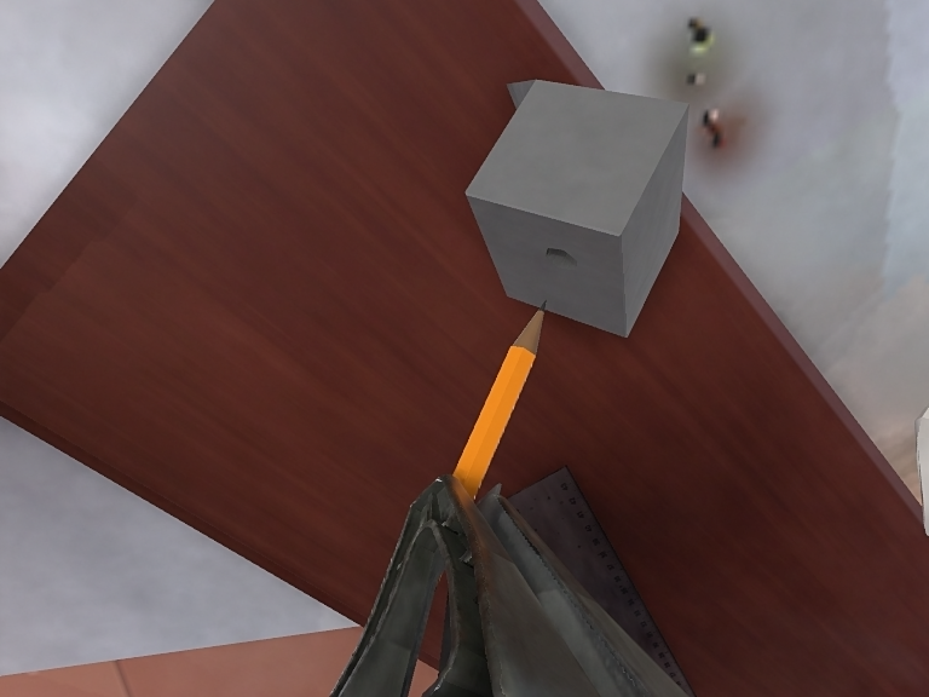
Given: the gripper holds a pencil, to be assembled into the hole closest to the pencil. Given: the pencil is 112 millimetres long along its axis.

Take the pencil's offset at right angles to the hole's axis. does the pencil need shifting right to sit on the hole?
no
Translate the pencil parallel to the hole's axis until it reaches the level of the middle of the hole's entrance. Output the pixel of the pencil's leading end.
[565, 265]
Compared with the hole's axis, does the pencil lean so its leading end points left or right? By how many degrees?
4.3° left
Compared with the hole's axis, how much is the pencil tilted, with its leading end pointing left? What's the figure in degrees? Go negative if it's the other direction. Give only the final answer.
+4.3
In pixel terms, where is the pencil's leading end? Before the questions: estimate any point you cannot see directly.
[546, 300]
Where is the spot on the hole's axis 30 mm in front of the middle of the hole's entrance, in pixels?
[510, 351]
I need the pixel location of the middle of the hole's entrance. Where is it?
[561, 259]
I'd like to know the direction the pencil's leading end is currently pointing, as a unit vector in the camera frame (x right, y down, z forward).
[0.41, -0.85, 0.34]
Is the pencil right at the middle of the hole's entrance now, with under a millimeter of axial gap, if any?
No
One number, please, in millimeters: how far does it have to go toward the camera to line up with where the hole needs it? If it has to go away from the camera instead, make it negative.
+2 mm
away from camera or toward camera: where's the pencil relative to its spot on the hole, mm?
away from camera, 2 mm
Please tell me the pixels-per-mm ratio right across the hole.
3.7
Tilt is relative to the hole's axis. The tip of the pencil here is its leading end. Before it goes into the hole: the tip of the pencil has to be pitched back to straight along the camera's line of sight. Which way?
Toward the lens
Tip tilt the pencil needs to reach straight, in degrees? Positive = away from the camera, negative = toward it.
-3.9°
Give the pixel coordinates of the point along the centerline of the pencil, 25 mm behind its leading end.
[510, 380]
